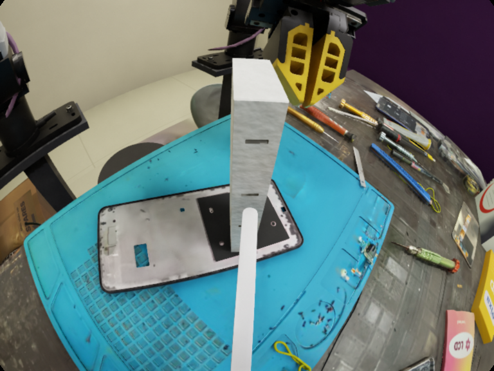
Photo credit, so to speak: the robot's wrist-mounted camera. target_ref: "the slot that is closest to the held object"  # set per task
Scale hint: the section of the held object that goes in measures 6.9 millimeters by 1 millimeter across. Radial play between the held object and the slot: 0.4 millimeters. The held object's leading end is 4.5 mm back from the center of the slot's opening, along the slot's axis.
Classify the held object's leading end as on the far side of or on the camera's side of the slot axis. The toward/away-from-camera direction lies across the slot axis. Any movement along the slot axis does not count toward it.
Far side
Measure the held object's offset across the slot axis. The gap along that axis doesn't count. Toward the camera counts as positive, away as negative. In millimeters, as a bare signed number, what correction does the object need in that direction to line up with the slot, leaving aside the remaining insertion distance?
3.8
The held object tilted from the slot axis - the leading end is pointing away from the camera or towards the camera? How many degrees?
Towards, 1.3°
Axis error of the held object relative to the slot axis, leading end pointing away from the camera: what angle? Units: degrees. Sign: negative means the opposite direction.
-1.3
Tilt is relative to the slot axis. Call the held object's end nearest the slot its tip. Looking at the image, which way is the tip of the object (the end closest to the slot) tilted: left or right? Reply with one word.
right
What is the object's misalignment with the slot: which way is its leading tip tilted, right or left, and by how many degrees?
Right, 6.9 degrees
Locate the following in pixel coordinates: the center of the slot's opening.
(249, 194)
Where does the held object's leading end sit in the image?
(250, 207)
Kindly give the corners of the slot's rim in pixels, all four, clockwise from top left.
(241, 193), (258, 193), (258, 195), (240, 196)
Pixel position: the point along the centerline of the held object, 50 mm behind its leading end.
(243, 326)
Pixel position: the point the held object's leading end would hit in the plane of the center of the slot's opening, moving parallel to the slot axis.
(249, 199)
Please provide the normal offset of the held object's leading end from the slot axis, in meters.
0.0038 m
